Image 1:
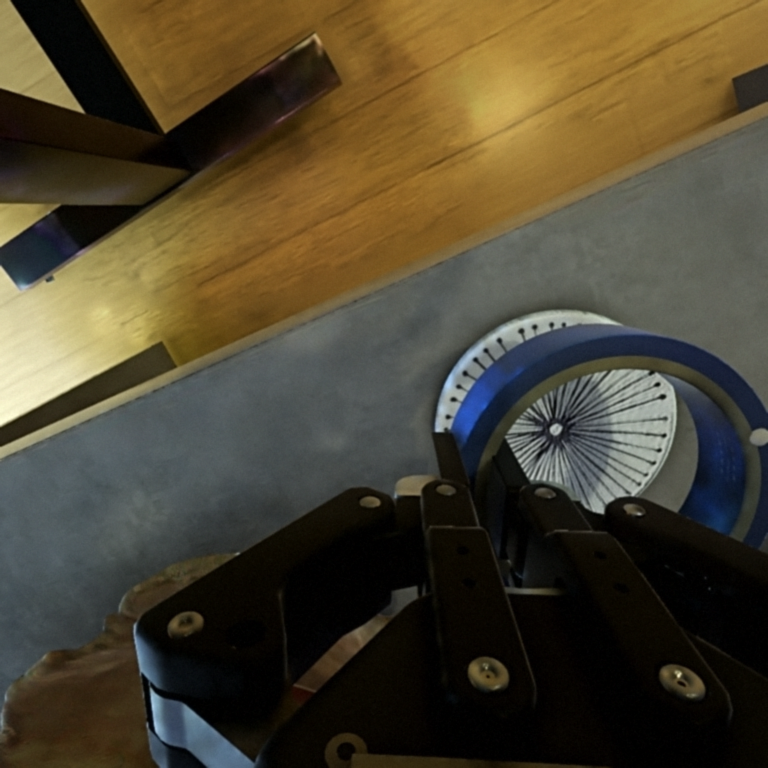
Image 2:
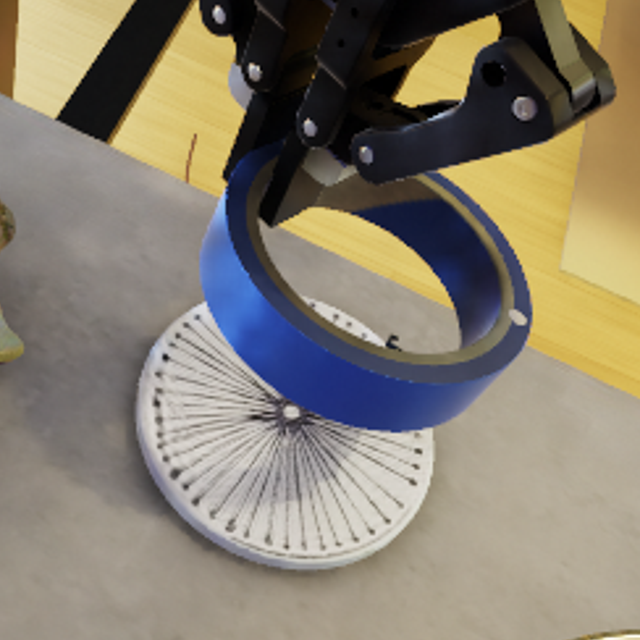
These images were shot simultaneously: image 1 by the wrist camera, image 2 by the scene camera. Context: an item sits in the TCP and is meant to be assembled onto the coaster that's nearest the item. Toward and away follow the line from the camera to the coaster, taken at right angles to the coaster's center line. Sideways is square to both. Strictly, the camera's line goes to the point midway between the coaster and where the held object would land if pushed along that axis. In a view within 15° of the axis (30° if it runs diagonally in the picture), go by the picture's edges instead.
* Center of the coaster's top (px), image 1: x=555, y=430
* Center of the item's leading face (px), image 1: x=585, y=463
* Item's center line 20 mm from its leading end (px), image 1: x=610, y=487
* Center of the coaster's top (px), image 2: x=290, y=412
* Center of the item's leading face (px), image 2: x=348, y=297
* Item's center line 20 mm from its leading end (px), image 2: x=376, y=255
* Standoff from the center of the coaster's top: 52 mm
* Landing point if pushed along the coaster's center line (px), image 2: x=298, y=385
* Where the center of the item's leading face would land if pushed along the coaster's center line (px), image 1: x=544, y=409
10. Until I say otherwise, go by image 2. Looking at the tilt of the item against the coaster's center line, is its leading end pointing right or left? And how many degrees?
Left, 3°
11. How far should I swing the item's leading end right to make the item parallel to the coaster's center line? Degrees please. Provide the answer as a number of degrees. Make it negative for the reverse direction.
3
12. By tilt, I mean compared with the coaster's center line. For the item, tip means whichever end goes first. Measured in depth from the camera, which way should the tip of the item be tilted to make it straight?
Away from the camera
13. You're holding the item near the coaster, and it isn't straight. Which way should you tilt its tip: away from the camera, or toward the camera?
away
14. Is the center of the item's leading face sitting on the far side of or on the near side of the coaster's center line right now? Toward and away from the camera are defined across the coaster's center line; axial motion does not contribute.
Far side
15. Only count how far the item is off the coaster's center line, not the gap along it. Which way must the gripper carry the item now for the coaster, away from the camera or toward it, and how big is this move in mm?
Toward the camera, 11 mm.
